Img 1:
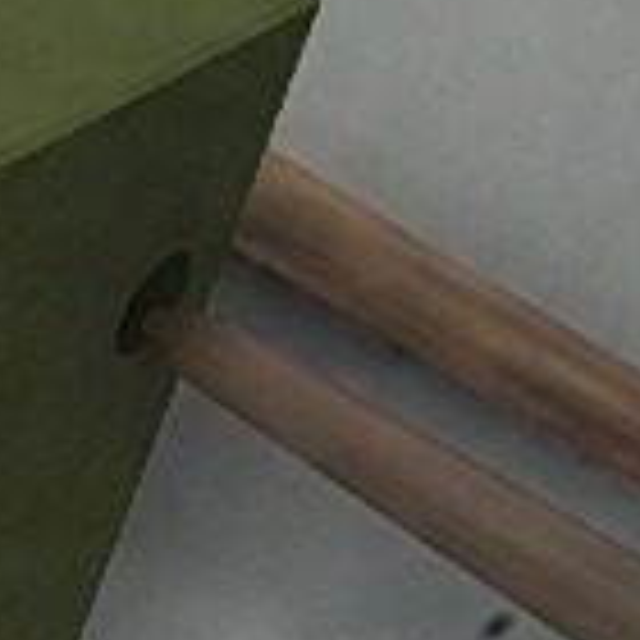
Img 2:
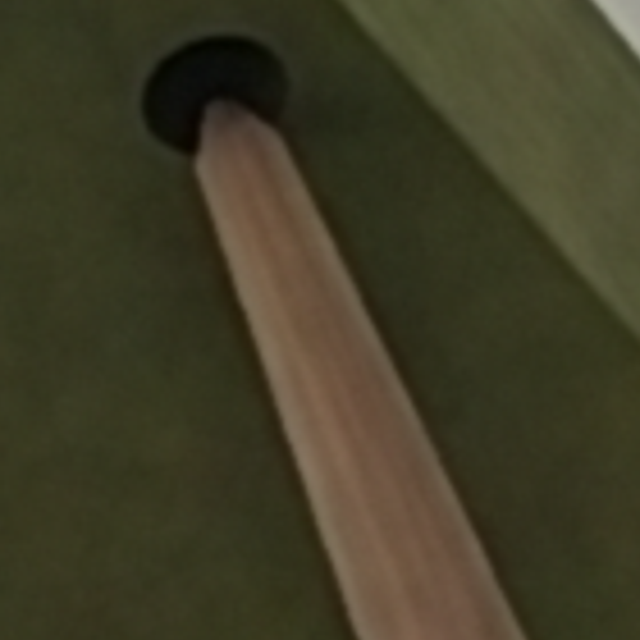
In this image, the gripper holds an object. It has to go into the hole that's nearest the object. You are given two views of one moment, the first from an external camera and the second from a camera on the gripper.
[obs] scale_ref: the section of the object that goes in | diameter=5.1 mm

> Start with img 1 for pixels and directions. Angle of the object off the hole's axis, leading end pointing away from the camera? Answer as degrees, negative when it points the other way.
-4

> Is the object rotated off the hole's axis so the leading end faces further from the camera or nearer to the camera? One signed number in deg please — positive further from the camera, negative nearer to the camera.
-4
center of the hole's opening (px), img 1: (153, 304)
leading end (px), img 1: (149, 317)
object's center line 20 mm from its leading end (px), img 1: (491, 527)
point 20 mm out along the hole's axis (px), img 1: (489, 513)
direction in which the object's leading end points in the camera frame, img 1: [-0.74, -0.54, 0.40]
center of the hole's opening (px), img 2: (215, 96)
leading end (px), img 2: (220, 110)
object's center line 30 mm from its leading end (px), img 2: (429, 615)
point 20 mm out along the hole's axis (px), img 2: (316, 429)
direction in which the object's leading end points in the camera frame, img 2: [-0.30, -0.73, 0.61]
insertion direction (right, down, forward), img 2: [-0.24, -0.75, 0.62]
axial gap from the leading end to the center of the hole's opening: 0.0 cm
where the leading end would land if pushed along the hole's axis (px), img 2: (220, 108)
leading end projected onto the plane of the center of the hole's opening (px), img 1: (147, 315)
